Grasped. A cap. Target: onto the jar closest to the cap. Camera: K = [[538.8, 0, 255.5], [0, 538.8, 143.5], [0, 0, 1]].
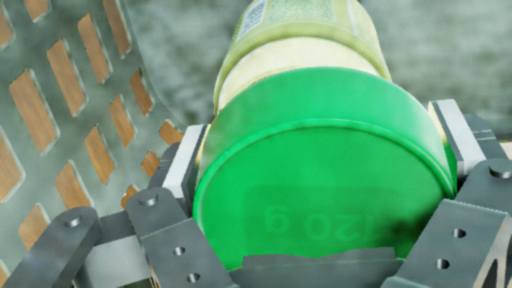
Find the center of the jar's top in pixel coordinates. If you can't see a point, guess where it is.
(301, 146)
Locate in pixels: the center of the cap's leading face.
(320, 172)
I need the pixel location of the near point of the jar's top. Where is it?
(300, 64)
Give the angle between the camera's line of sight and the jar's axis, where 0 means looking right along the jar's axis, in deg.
35.0°
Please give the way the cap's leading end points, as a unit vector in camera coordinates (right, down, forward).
[0.07, -0.59, 0.80]
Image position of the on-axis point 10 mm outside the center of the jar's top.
(301, 164)
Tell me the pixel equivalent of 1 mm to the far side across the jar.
2.4
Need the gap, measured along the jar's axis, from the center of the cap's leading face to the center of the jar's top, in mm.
27 mm
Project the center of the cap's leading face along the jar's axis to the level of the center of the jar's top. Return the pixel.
(318, 121)
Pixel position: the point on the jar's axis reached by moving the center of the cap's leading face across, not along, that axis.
(300, 199)
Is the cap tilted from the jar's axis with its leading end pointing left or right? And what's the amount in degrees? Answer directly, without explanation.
Left, 0.4°
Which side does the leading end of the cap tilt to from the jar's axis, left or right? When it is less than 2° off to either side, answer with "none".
none
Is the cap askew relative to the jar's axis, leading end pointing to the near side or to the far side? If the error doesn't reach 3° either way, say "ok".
ok
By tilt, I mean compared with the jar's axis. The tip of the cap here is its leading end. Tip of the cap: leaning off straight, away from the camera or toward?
Toward
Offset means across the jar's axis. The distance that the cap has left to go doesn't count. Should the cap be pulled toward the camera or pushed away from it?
pushed
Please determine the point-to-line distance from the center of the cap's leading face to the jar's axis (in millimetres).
12 mm
